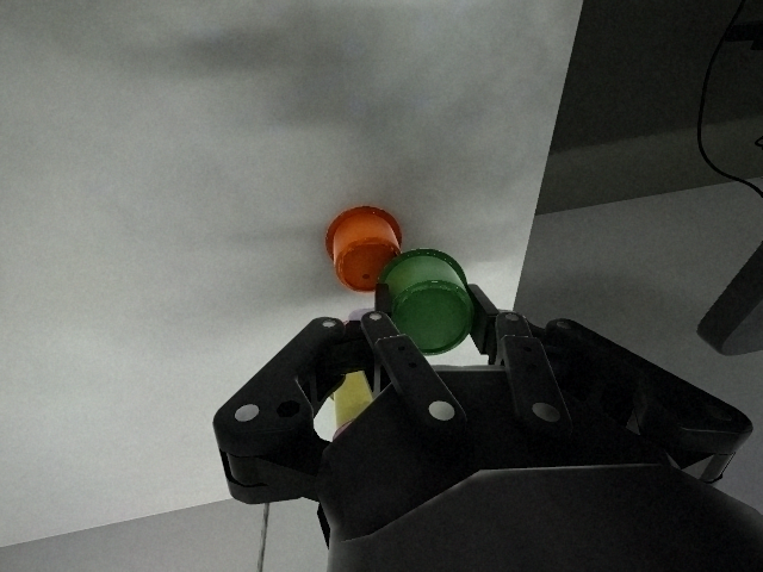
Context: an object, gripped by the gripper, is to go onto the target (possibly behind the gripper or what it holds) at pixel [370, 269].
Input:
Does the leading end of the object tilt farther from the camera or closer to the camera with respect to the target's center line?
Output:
farther
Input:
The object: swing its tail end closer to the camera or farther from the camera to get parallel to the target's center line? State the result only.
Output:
farther
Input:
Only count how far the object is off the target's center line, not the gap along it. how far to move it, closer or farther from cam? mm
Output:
closer, 19.2 mm
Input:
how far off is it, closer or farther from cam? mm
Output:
farther, 19.2 mm
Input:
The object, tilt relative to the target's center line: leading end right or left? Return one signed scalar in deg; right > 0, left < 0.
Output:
3
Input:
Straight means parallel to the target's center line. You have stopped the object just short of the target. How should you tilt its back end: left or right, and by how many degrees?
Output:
Right, 3°
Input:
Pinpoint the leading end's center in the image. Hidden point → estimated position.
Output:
(421, 291)
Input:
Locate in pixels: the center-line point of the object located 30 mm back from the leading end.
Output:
(429, 315)
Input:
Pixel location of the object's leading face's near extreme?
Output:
(409, 249)
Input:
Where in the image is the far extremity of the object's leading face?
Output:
(431, 329)
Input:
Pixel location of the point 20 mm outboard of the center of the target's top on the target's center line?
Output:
(374, 290)
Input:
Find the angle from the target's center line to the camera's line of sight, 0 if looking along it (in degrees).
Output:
36°
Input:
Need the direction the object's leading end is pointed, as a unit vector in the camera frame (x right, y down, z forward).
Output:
[-0.03, -0.39, 0.92]
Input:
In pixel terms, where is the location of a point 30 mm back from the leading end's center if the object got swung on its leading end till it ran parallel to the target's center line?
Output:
(435, 328)
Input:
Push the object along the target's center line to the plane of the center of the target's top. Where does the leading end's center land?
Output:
(416, 280)
